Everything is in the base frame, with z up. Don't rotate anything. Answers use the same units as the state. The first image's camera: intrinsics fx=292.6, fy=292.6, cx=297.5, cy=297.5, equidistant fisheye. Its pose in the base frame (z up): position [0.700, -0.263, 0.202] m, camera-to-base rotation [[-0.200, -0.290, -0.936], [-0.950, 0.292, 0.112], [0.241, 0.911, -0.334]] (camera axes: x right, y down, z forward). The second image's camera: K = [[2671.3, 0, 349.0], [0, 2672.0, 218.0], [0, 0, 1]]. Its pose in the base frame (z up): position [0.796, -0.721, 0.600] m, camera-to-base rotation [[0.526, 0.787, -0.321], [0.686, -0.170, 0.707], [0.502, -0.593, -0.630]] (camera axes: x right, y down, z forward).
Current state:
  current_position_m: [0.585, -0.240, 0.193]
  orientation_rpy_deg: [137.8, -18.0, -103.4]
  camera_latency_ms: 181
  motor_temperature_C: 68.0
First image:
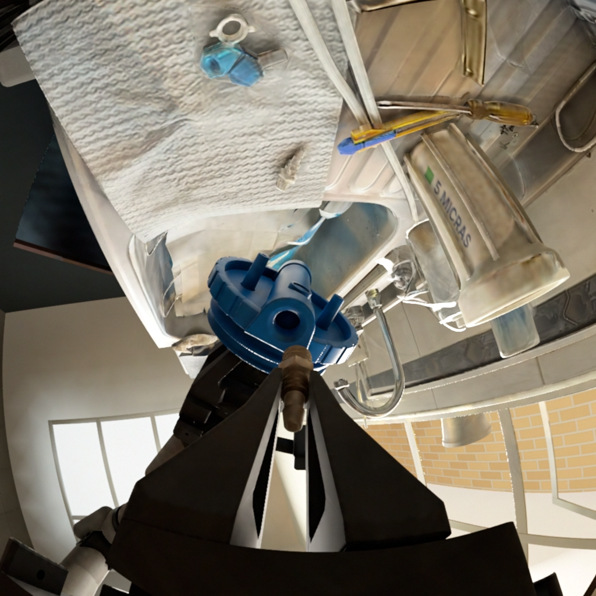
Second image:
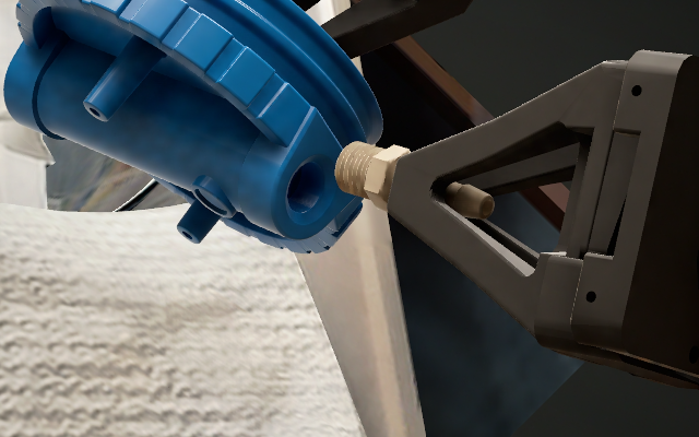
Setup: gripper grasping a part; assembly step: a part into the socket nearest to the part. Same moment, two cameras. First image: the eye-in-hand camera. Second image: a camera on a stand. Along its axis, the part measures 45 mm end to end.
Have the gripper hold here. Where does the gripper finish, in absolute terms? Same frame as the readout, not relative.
[0.585, -0.240, 0.193]
